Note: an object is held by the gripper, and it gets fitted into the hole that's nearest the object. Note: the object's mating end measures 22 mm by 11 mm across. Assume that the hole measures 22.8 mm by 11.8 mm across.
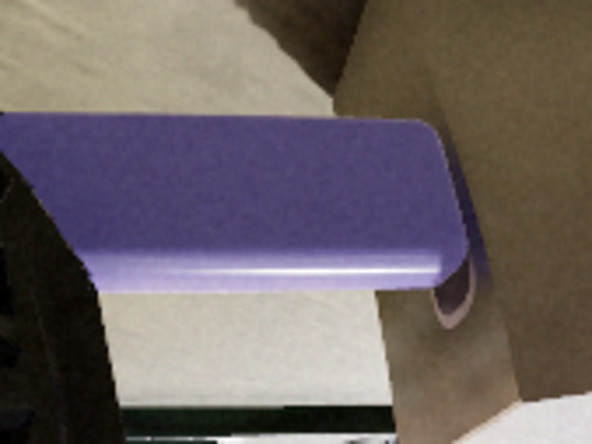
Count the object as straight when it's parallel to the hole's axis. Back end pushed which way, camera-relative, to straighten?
Away from the camera.
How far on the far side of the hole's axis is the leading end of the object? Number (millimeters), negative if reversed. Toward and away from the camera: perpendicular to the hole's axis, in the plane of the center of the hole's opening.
-5.5
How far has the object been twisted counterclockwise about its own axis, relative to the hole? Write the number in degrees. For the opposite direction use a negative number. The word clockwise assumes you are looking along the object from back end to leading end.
-3
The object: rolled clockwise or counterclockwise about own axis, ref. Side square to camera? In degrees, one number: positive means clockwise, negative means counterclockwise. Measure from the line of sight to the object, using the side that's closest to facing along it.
-29
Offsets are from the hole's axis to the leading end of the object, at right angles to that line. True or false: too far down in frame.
False
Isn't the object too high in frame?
Yes
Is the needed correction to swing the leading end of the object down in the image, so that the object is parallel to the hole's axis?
no
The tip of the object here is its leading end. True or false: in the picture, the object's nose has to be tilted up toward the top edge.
True
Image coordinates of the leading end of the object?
[446, 201]
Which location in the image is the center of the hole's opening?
[439, 233]
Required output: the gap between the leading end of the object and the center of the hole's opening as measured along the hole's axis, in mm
1.6 mm
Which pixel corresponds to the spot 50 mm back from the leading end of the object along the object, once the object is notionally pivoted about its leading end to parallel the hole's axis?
[70, 214]
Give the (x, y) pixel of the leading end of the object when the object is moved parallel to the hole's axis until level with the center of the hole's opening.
[456, 201]
